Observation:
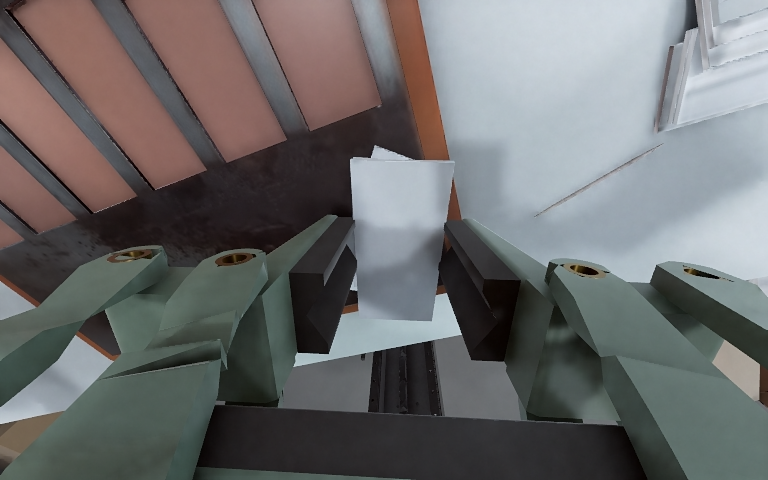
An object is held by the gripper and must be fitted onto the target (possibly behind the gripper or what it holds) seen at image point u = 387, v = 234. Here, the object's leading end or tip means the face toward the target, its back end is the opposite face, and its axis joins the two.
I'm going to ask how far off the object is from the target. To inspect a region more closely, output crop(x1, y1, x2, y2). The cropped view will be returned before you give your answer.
crop(270, 110, 590, 430)
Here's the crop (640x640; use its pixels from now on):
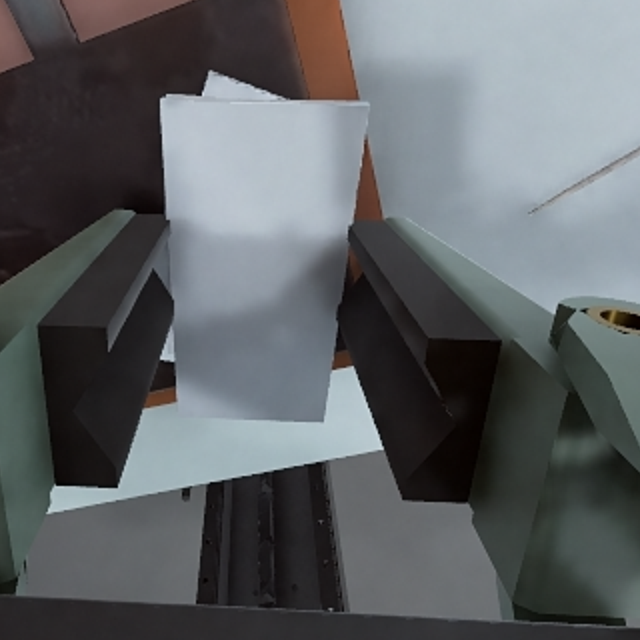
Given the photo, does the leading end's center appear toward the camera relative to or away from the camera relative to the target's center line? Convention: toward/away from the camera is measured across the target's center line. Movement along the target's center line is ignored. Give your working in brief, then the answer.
Leading end at (256, 284), target at (234, 249)
Gap along the axis ≈ 25.8 mm
Pushed straight on, it lands at (256, 226)
Its miss has a component of 23.9 px toward the camera
Scale that way ≈ 3.45 px/mm
Offset = 23.9 / 3.45 = 6.9 mm
So: Toward
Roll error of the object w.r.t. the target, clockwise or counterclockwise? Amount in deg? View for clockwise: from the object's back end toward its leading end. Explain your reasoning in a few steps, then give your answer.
Across its leading end, its midline runs from (172, 281) to (341, 286)
Matched to the target, that would run from (171, 278) to (340, 290)
So it's rolled about 3° counterclockwise
So: 3 degrees counterclockwise
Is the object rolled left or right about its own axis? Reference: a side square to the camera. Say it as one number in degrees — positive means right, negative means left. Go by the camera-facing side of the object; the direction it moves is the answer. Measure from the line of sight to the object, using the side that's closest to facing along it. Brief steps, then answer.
Across its leading end, its midline runs from (172, 281) to (341, 286)
Square to the camera, that would run from (172, 284) to (341, 283)
So it's rolled about 2° right
So: 2
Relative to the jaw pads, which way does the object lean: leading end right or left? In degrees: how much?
Hard to tell from this view: somewhere between 34 degrees left and 8 degrees right. I'd look again from closer, or from another side.
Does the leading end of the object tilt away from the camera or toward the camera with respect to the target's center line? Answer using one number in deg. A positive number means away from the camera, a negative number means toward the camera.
1
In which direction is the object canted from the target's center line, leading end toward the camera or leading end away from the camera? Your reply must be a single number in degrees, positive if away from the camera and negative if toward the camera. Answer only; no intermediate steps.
1
